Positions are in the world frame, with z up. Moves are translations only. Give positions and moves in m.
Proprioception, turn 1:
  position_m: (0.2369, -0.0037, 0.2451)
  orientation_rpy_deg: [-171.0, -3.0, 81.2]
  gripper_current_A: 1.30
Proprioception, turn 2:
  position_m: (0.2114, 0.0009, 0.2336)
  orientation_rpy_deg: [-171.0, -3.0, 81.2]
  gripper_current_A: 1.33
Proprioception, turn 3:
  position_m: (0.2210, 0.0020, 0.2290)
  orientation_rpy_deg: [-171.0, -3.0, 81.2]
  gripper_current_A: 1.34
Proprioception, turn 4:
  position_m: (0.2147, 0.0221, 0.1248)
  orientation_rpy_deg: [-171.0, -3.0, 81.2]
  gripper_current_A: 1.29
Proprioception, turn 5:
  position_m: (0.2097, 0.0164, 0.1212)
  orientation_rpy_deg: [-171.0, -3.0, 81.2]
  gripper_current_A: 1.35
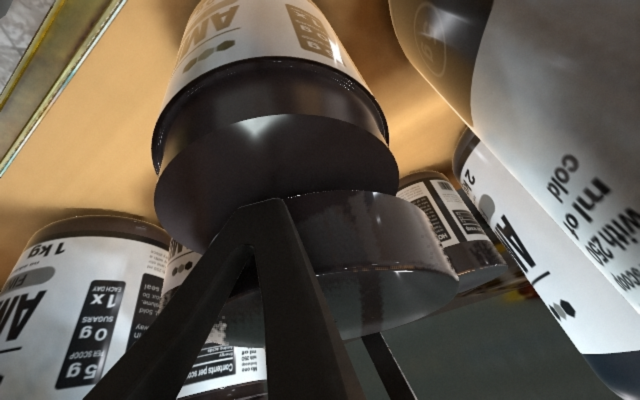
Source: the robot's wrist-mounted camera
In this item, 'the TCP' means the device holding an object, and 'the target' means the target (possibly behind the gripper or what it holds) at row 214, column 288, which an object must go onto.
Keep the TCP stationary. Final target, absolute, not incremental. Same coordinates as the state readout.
(0.2097, 0.0164, 0.1212)
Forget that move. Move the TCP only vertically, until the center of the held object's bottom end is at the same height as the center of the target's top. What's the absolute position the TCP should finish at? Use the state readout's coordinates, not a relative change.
(0.2097, 0.0164, 0.1116)
